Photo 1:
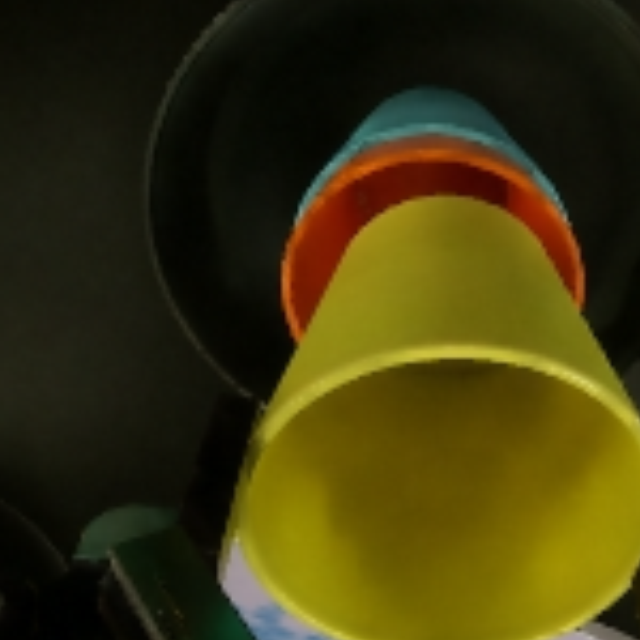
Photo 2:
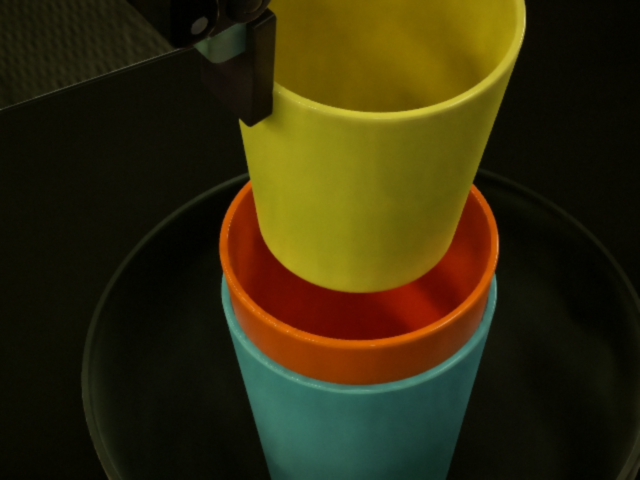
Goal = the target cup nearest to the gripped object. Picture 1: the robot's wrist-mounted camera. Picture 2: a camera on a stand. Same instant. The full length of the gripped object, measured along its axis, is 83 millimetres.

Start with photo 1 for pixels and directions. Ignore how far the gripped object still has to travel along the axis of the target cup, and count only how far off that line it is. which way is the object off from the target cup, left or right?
right

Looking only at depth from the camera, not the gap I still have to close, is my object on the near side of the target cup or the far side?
It's on the near side.

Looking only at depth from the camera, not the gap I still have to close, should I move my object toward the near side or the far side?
Toward the far side.

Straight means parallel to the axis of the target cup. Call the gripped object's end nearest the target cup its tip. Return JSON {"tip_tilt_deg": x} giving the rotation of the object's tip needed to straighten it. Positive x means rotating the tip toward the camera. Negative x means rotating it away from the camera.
{"tip_tilt_deg": -4}

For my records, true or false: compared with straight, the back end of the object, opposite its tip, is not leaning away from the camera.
False

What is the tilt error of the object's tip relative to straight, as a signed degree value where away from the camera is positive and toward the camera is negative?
-4°
